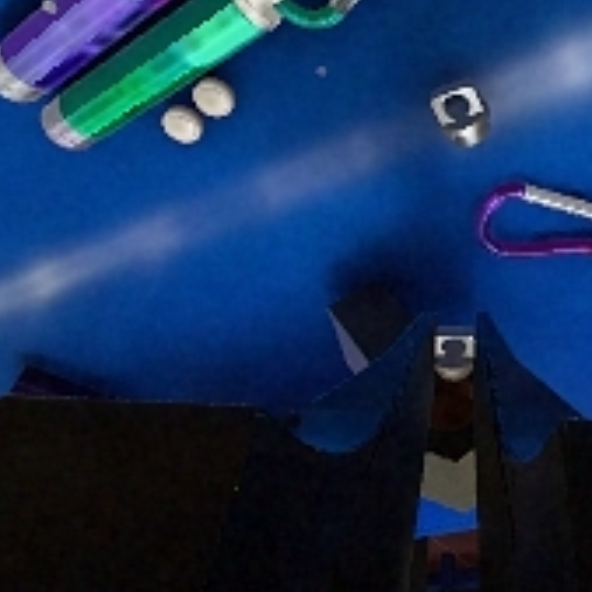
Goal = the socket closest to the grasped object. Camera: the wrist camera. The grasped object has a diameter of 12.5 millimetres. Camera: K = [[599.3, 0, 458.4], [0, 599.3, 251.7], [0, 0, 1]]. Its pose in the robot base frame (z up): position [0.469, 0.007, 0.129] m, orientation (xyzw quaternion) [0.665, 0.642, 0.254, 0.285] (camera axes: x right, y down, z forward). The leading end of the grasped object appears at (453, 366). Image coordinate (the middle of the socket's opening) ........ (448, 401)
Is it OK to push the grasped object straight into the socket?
Not yet. Swing the grasped object's rear end 6 degrees to the left and 5 degrees toward the viewer, pivoting on its leading end. Shift the grasped object 3 mm to the left and 7 mm toward the viewer. Then push it straight in.

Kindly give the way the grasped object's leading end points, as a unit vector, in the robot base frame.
[0.99, -0.05, 0.10]

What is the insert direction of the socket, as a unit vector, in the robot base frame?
[1.00, 0.03, 0.00]

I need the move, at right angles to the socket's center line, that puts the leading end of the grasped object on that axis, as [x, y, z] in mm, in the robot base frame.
[0.0, -1.6, 7.3]

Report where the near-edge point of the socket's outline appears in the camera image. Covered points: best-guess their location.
(452, 427)

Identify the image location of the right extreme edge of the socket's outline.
(477, 396)

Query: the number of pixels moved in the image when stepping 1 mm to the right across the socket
3.8

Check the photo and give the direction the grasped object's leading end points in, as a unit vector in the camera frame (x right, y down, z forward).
[-0.01, 0.78, 0.63]

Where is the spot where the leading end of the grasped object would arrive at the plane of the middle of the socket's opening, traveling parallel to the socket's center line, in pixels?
(455, 377)

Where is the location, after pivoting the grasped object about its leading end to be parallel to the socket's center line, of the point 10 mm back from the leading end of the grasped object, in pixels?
(450, 343)
